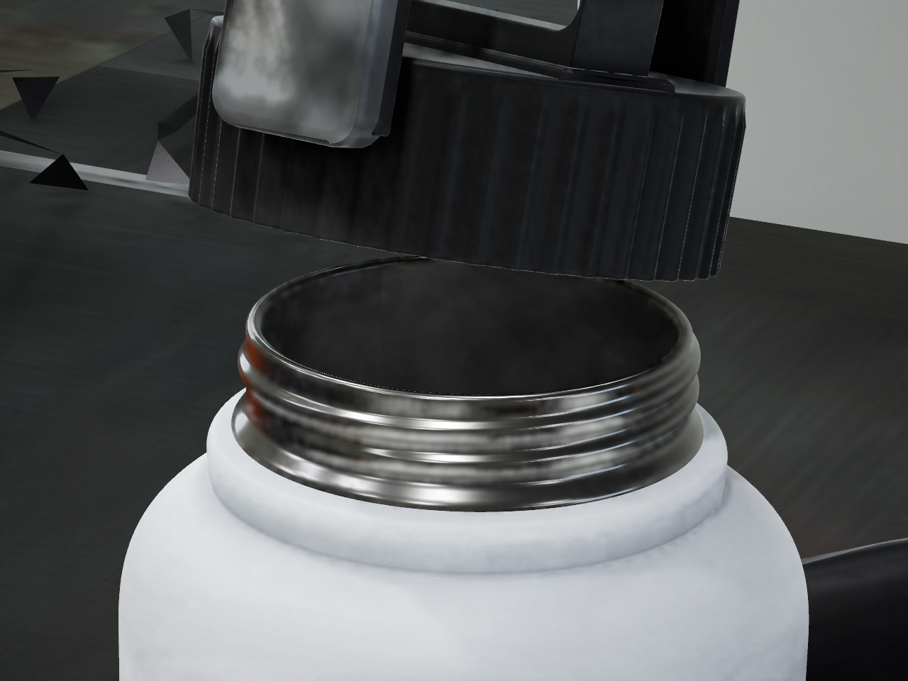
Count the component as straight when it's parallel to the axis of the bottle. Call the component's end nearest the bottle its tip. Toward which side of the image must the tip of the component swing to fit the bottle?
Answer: Right
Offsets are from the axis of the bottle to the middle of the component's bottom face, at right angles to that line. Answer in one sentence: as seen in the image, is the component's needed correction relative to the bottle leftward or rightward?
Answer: Its needed correction is rightward.
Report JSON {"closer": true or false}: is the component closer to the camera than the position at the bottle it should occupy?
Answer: {"closer": false}
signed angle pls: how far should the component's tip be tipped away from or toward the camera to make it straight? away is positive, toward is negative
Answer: +12°
